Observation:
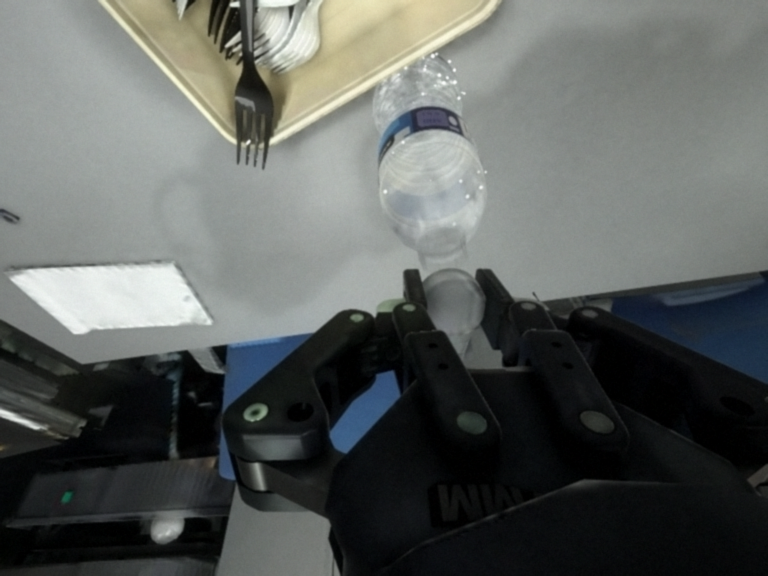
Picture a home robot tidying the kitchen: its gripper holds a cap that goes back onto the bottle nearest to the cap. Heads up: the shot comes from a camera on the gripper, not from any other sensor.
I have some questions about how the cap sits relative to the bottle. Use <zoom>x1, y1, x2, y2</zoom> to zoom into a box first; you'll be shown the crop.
<zoom>390, 220, 520, 350</zoom>
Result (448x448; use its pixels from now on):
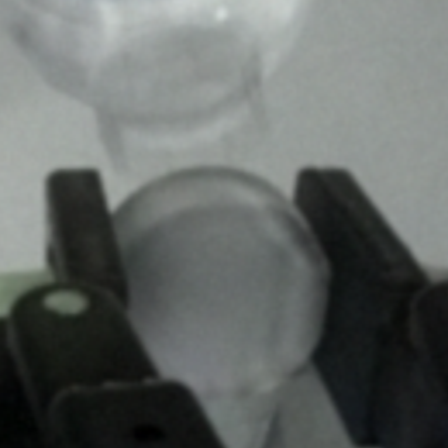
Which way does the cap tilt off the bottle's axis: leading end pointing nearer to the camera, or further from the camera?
further
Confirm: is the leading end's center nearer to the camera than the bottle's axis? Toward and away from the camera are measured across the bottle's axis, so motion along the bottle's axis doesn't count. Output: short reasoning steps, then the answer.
Leading end at [199, 265], bottle at [184, 133]
Gap along the axis ≈ 20.2 mm
Pushed straight on, it lands at [181, 155]
Its miss has a component of 21.5 px further from the camera
Scale that way ≈ 4.79 px/mm
Offset = 21.5 / 4.79 = 4.5 mm
So: no
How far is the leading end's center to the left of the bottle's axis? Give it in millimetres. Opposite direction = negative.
1.0
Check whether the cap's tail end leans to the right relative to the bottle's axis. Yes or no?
yes
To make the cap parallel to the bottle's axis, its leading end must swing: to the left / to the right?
right
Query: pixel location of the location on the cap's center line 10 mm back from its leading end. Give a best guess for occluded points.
[213, 300]
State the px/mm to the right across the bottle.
7.2
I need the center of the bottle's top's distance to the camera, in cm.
17.8 cm
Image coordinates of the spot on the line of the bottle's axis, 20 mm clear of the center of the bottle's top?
[203, 242]
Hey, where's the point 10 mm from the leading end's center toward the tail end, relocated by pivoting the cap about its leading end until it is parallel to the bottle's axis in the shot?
[210, 326]
